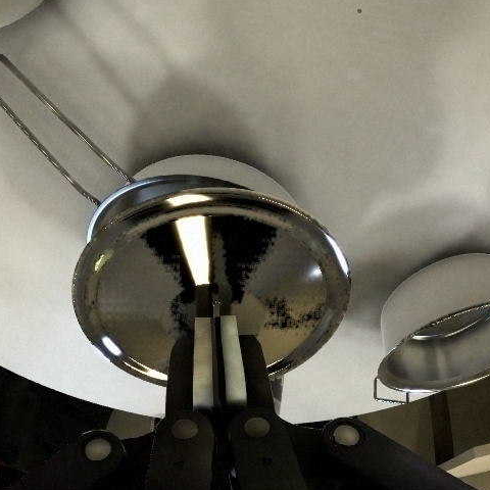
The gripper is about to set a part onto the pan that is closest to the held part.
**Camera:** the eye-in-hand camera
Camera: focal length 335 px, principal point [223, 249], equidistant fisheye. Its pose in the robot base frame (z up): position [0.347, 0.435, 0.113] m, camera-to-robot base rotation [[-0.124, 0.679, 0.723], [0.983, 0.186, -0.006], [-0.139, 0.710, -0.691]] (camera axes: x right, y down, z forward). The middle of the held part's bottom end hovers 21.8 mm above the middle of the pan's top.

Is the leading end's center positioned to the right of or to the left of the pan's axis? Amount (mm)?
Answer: Right, 11.5 mm

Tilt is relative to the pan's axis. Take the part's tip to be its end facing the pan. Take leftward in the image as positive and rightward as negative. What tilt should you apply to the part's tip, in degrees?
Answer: -10°

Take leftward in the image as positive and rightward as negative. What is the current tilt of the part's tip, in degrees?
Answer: 10°

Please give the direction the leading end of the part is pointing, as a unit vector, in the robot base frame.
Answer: [0.20, -0.18, -0.96]

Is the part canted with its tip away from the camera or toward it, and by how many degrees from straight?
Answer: Tip away from the camera, 12°

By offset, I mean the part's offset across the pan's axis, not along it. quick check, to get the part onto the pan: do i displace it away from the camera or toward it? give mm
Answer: away from the camera, 8.8 mm

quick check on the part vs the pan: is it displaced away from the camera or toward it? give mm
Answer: toward the camera, 8.8 mm

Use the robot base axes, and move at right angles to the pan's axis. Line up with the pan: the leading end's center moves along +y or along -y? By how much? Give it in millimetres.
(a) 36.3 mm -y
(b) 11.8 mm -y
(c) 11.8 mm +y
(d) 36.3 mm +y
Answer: b

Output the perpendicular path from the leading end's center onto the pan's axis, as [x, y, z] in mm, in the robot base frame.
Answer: [8.5, -11.8, 0.0]
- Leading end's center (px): [222, 315]
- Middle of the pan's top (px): [199, 277]
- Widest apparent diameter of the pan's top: 239 px
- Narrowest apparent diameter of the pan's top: 158 px
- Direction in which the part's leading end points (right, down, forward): [-0.07, -0.58, 0.81]
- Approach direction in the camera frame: [0.14, -0.71, 0.69]
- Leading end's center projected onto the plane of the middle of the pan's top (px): [229, 269]
